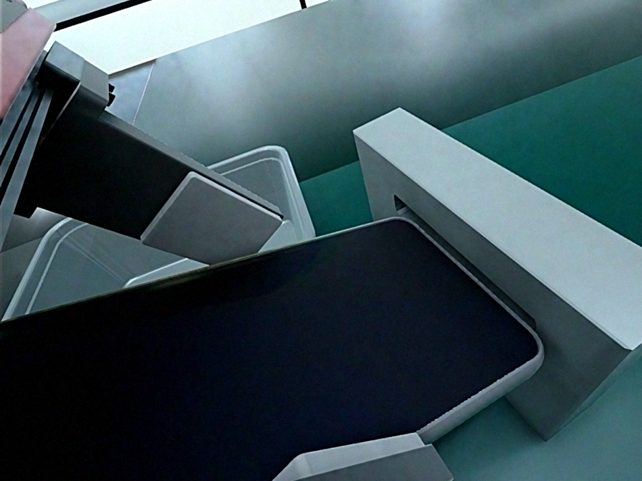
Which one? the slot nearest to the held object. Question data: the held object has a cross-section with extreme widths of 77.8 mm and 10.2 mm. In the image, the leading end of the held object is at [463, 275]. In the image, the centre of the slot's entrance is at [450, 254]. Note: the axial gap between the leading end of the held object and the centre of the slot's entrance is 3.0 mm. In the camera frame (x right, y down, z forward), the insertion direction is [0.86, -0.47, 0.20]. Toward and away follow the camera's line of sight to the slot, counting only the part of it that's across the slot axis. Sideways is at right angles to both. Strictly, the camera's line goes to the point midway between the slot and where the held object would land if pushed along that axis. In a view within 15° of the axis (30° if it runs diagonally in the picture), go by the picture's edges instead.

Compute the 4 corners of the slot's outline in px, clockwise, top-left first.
[393, 192], [538, 322], [530, 341], [396, 212]

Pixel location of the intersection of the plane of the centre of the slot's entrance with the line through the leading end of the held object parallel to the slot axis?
[469, 271]

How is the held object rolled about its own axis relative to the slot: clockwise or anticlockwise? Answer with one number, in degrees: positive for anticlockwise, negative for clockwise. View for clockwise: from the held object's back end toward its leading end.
0

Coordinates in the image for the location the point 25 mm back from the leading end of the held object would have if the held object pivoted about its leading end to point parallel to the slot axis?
[410, 309]

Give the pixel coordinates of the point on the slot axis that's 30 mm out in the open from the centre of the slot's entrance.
[389, 292]

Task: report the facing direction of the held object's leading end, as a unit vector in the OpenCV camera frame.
[0.87, -0.22, 0.44]

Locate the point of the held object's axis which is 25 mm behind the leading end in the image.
[412, 296]

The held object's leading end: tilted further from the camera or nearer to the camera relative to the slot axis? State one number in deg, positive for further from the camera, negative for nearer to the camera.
18

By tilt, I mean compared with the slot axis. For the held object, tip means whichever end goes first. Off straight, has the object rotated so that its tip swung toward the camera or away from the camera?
Away from the camera

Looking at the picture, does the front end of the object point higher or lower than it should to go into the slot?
lower

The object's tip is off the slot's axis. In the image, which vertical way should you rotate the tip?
Up

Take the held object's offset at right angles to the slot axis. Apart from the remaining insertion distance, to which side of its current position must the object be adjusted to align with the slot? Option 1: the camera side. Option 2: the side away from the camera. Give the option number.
2
